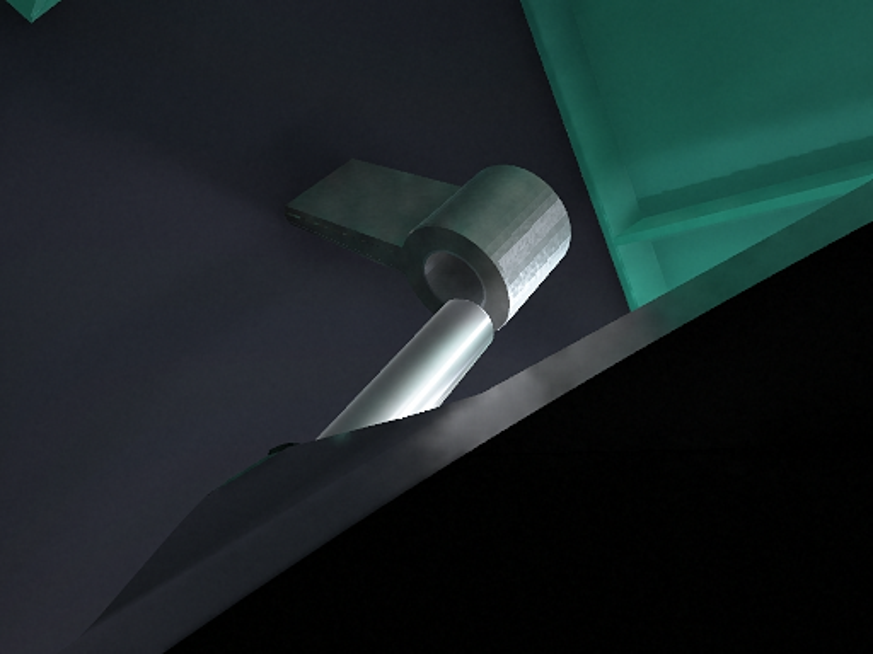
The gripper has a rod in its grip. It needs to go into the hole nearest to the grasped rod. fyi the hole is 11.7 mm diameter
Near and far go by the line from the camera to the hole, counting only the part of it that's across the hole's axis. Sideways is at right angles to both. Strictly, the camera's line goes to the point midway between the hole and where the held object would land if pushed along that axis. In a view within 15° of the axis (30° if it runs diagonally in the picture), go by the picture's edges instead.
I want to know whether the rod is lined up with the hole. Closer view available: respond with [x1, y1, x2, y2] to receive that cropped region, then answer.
[360, 190, 640, 470]
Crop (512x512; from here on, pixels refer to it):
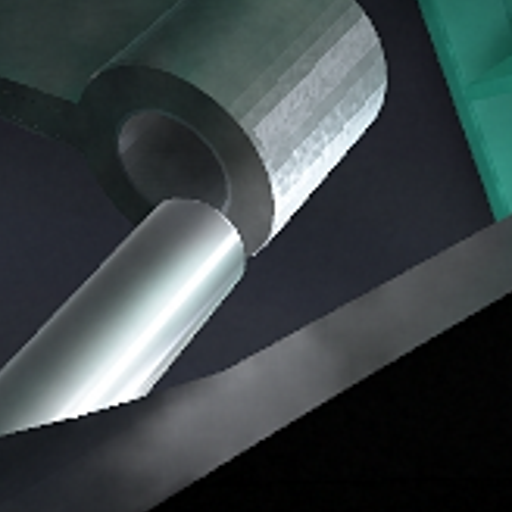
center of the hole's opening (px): (171, 168)
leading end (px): (202, 237)
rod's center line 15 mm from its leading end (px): (113, 339)
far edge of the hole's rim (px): (146, 197)
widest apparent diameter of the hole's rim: 129 px
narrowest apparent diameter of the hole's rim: 79 px
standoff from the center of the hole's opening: 1.3 mm
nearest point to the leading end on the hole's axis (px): (163, 176)
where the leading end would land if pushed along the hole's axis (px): (209, 229)

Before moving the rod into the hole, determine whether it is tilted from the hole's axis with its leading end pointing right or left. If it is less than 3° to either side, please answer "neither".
neither

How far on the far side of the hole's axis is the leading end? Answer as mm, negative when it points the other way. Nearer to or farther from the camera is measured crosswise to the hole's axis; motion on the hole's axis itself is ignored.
2.7

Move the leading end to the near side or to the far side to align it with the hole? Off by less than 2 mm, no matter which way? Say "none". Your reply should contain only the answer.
near side

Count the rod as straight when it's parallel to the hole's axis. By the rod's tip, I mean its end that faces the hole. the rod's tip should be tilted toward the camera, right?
yes
